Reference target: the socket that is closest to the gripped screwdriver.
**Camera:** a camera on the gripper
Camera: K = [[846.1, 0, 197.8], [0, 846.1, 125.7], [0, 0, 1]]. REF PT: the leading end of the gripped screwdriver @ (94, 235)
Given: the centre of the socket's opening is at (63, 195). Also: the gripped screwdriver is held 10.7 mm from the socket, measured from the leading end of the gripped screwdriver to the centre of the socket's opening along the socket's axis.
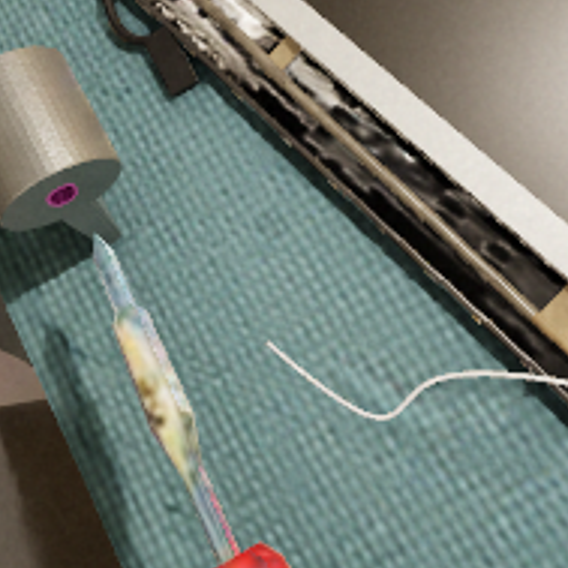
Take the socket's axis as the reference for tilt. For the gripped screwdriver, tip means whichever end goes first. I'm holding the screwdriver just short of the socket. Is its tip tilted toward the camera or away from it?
Away from the camera.
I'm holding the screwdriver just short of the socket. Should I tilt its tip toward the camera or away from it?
Toward the camera.
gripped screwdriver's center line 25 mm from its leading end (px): (142, 331)
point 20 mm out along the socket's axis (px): (101, 271)
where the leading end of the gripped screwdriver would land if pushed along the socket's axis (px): (74, 196)
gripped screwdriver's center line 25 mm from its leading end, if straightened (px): (144, 332)
